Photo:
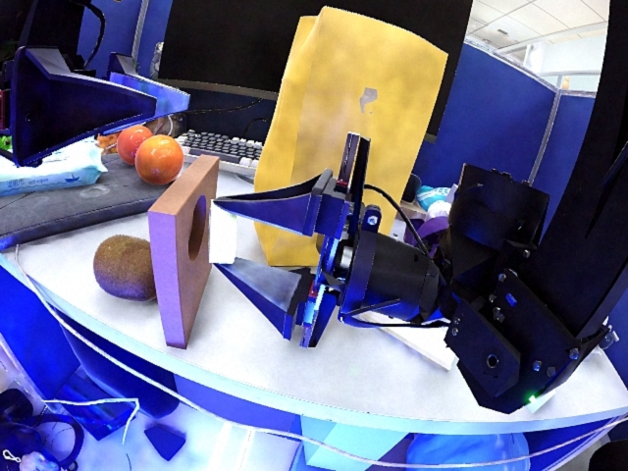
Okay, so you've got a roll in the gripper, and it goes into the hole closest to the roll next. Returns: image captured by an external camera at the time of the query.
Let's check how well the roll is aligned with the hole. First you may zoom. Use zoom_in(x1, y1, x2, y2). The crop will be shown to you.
zoom_in(140, 150, 250, 260)
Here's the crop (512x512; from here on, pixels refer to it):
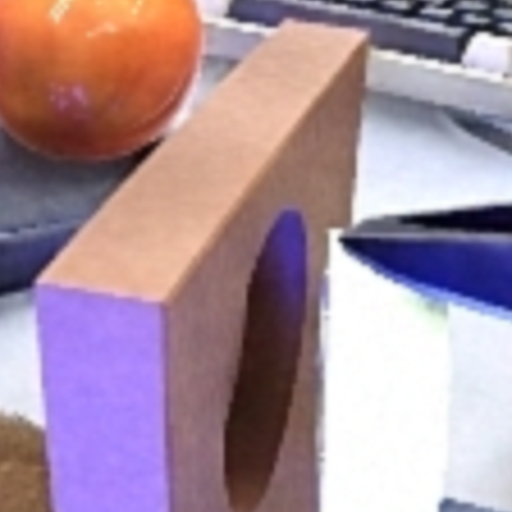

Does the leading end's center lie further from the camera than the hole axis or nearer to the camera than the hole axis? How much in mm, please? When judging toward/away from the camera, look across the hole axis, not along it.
Hard to tell from this view: somewhere between 9.0 mm nearer and 6.0 mm further. A closer look or another angle would help.

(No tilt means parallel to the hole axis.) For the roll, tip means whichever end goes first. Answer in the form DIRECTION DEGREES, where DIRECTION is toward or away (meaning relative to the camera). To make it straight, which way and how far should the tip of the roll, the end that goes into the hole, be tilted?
away 12

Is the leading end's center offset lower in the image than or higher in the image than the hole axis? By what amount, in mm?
Lower, 0.6 mm
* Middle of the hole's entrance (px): [268, 363]
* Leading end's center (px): [320, 376]
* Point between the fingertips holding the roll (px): [339, 382]
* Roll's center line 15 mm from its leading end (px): [414, 379]
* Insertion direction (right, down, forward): [-0.97, -0.16, -0.18]
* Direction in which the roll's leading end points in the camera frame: [-0.92, -0.03, -0.38]
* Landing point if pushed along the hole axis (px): [267, 367]
